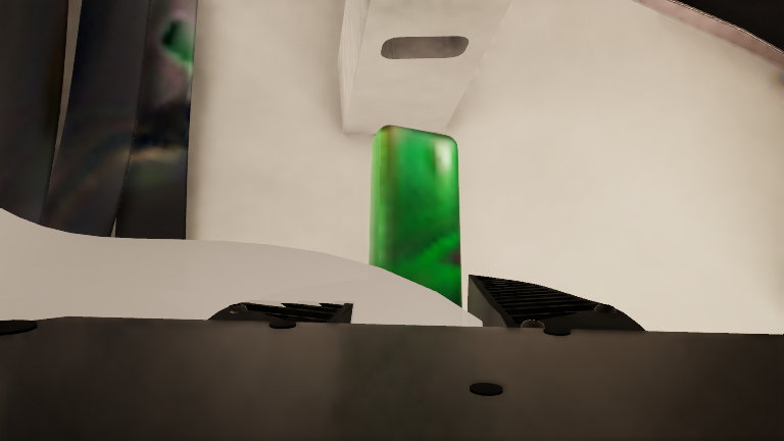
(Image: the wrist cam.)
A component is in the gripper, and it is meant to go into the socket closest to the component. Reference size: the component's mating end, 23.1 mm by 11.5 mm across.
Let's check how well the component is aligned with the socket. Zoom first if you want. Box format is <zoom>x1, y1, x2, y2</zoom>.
<zoom>270, 0, 610, 340</zoom>
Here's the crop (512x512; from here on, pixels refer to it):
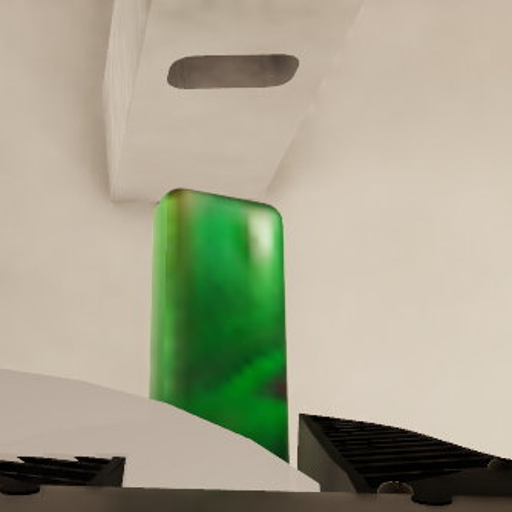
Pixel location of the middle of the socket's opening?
[232, 72]
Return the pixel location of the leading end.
[218, 202]
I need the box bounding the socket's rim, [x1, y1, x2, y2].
[167, 54, 299, 89]
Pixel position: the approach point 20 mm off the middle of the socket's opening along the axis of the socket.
[244, 173]
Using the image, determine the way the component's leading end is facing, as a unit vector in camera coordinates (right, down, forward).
[0.03, -0.92, 0.38]
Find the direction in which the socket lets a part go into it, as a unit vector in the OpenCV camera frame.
[-0.09, -0.96, 0.26]
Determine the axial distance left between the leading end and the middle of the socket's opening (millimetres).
23.6
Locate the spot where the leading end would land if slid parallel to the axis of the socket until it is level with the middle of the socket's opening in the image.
[205, 83]
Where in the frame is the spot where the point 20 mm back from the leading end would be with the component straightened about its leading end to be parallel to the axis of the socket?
[229, 309]
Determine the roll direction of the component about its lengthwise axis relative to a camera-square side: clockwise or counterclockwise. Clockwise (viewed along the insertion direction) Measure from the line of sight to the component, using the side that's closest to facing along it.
Clockwise
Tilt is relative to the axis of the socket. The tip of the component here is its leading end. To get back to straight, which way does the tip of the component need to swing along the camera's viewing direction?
Toward the camera
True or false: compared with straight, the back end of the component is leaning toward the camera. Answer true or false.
true
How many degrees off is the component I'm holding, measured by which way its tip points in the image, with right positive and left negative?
6°
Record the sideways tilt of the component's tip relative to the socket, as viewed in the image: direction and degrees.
Right, 6°
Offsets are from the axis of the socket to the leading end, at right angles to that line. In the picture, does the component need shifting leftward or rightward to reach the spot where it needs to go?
It needs shifting rightward.
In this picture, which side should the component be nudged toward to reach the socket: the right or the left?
It should be nudged toward the right.
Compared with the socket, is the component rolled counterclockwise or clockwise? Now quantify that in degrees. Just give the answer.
11° clockwise
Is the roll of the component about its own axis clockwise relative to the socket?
Yes
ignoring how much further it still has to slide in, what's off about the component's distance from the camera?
it's too far
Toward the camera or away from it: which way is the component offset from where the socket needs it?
Away
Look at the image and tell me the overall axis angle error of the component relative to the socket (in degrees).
10
